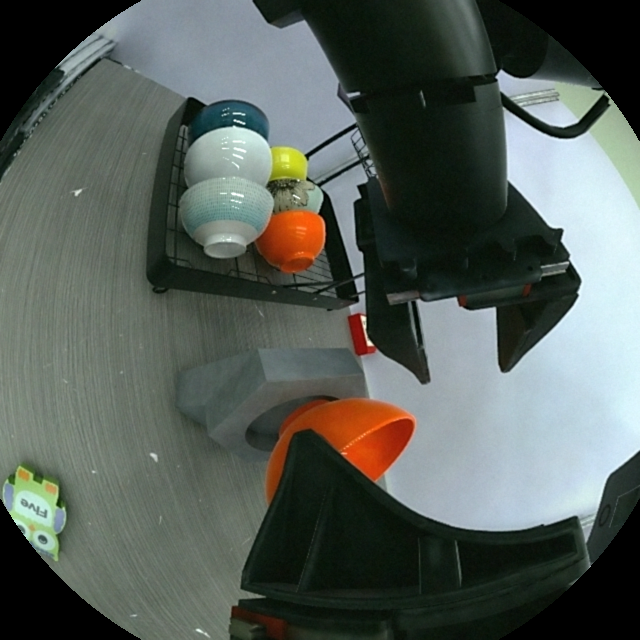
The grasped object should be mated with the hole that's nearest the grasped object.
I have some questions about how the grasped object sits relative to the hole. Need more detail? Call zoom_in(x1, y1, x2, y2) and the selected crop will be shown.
zoom_in(140, 270, 390, 520)
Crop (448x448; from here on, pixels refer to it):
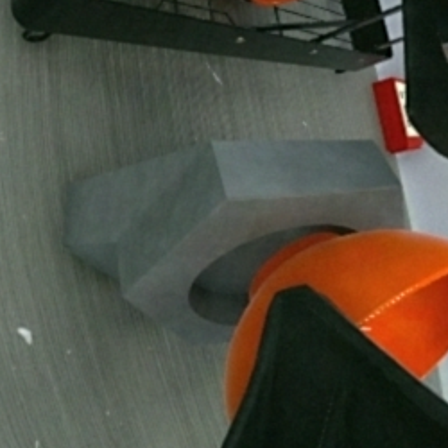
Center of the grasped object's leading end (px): [299, 274]
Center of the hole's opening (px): [282, 283]
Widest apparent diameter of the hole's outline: 189 px
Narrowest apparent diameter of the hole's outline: 86 px
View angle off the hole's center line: 63°
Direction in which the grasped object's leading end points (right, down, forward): [-0.54, -0.44, 0.72]
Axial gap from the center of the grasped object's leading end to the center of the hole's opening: 6.2 mm
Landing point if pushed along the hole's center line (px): [295, 262]

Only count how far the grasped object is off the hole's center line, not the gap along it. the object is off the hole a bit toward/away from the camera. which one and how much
toward, 14.4 mm

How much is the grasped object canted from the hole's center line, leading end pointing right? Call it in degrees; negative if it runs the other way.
-13

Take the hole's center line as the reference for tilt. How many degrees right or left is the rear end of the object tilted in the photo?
13° right.

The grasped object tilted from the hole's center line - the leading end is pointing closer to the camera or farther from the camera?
Farther

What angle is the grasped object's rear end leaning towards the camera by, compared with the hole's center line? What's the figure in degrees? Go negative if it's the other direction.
+5
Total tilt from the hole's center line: 14°
